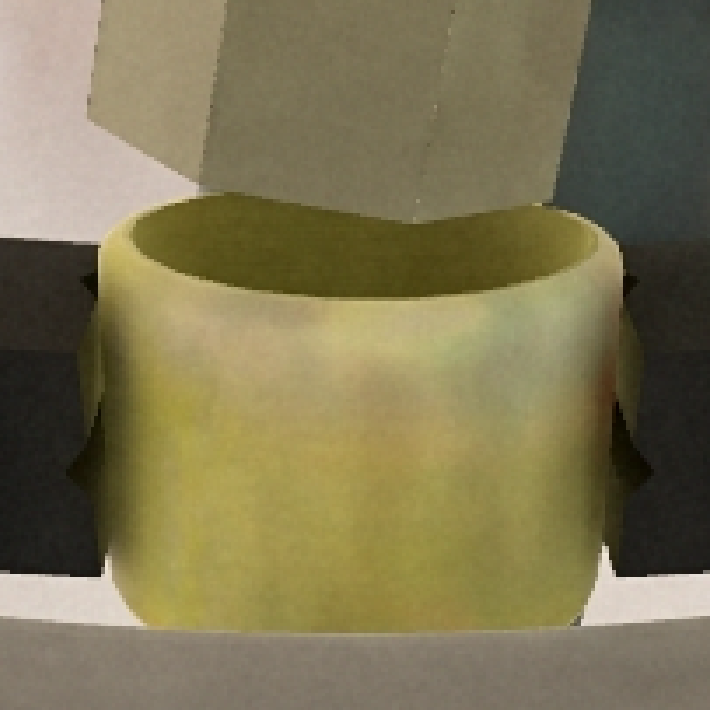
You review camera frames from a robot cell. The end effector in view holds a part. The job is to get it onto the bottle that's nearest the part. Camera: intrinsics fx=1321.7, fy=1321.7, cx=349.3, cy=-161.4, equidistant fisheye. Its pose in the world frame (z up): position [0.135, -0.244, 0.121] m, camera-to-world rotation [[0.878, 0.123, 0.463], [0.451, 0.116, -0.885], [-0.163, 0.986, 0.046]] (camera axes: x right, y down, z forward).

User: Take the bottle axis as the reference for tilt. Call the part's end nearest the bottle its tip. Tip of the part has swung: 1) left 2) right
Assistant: 1
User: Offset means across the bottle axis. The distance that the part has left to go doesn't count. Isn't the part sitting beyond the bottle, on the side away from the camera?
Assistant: Yes
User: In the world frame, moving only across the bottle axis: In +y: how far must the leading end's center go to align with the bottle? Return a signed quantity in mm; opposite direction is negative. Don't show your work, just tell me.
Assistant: +3
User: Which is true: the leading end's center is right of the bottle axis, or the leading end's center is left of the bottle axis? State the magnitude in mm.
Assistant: 3 mm right
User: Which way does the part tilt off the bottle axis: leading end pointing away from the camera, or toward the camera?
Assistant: Away
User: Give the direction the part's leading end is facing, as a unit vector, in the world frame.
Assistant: [-0.09, -0.16, -0.98]
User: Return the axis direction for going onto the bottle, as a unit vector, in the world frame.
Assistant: [0.00, 0.00, -1.00]
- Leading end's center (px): (361, 232)
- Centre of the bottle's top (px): (324, 137)
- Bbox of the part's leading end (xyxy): [97, 180, 622, 309]
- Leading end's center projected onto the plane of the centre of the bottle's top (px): (380, 123)
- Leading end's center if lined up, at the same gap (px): (304, 253)
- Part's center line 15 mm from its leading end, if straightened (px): (324, 432)
